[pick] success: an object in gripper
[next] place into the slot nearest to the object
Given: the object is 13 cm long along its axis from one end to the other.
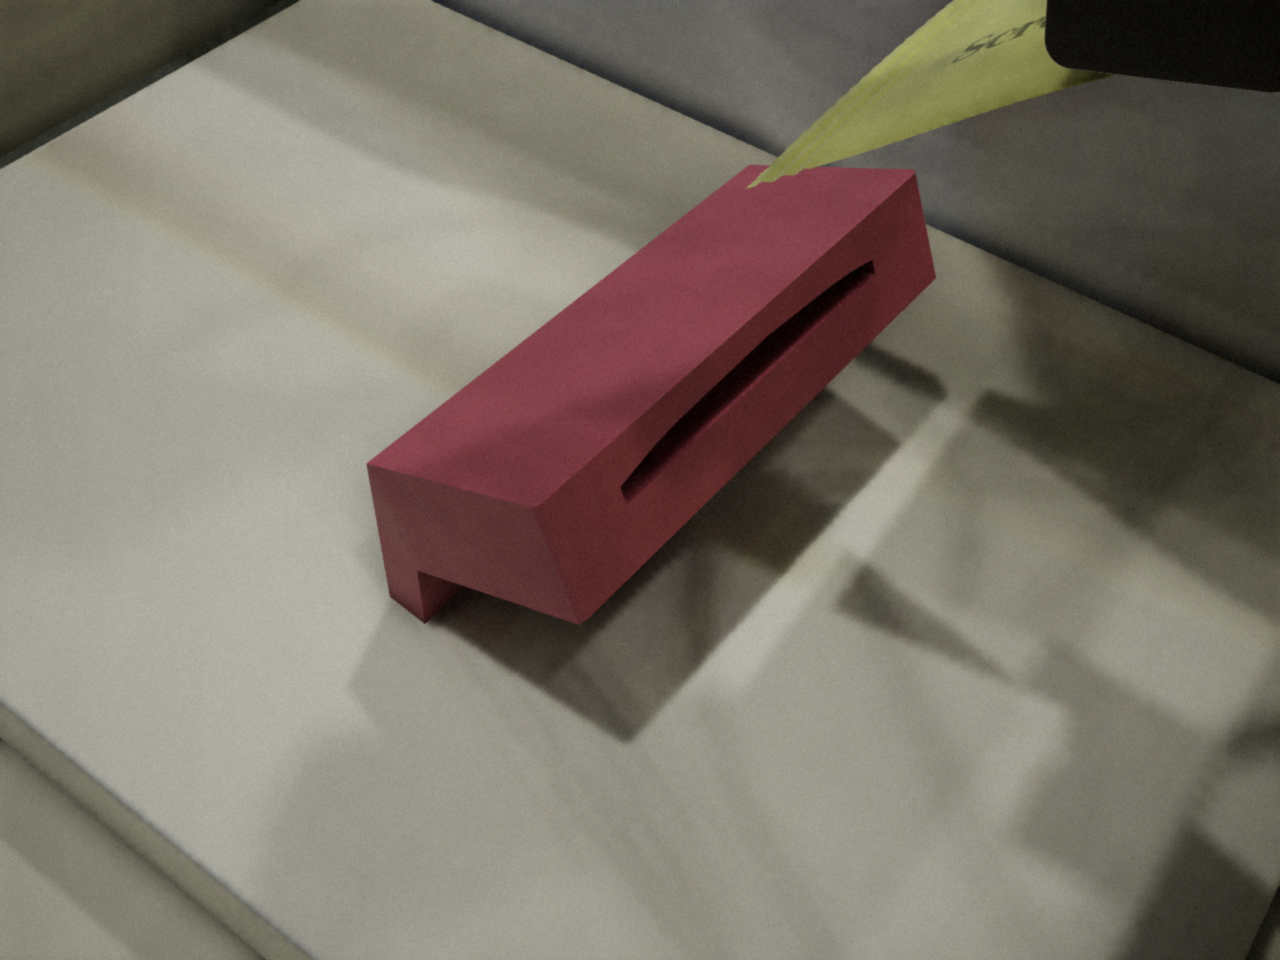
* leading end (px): (860, 81)
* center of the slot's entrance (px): (756, 364)
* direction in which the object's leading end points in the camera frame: [-0.71, 0.05, 0.71]
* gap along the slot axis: 15.6 mm
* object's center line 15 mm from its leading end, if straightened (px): (964, 79)
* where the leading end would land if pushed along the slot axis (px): (764, 83)

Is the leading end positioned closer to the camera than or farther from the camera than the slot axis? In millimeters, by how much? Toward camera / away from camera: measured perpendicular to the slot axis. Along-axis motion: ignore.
3.3 mm closer

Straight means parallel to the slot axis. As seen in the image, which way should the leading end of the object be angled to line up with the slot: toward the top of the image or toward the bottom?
top

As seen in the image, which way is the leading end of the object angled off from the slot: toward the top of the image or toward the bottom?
bottom

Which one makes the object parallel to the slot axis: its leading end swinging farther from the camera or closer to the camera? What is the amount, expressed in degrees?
2 degrees closer

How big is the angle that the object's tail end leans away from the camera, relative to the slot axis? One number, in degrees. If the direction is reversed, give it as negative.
-2
